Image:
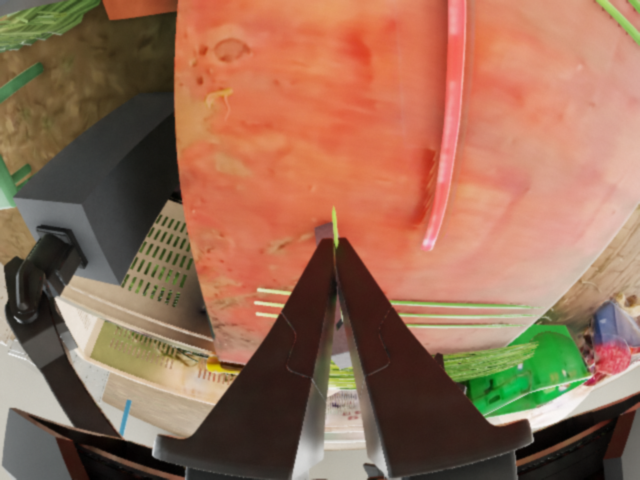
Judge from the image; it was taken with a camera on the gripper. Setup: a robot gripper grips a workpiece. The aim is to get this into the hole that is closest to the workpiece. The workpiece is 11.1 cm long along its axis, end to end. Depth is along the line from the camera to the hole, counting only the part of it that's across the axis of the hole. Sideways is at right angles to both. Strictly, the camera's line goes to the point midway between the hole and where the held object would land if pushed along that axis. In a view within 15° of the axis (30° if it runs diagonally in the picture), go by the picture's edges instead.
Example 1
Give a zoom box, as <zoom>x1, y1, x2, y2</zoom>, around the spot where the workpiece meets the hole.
<zoom>300, 270, 400, 370</zoom>
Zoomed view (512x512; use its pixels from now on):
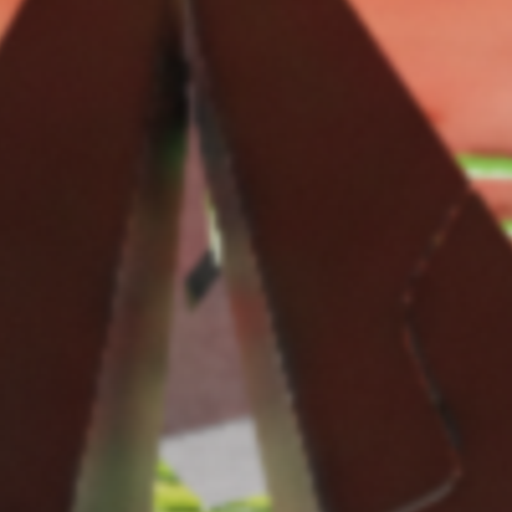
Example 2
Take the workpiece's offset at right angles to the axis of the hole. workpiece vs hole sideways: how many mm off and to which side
2.8 mm, right
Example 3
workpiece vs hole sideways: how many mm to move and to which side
2.8 mm, left
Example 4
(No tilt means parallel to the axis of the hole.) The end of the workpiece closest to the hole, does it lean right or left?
It leans left.
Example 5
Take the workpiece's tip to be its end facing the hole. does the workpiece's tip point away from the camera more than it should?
yes
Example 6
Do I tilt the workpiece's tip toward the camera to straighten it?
Yes.
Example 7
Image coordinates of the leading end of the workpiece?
(218, 259)
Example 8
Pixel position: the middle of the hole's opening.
(202, 277)
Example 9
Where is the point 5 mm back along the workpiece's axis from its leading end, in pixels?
(217, 248)
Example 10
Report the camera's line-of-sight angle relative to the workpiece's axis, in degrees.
15 degrees
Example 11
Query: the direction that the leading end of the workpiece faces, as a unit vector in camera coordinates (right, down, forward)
[0.09, 0.51, 0.85]
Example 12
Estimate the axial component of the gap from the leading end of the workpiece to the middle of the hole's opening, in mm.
2.7 mm
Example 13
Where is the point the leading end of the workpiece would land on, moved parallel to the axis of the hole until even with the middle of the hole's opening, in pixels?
(225, 269)
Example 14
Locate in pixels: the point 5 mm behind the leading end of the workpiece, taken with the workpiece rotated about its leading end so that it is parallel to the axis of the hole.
(206, 239)
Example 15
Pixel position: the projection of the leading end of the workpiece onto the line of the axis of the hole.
(195, 266)
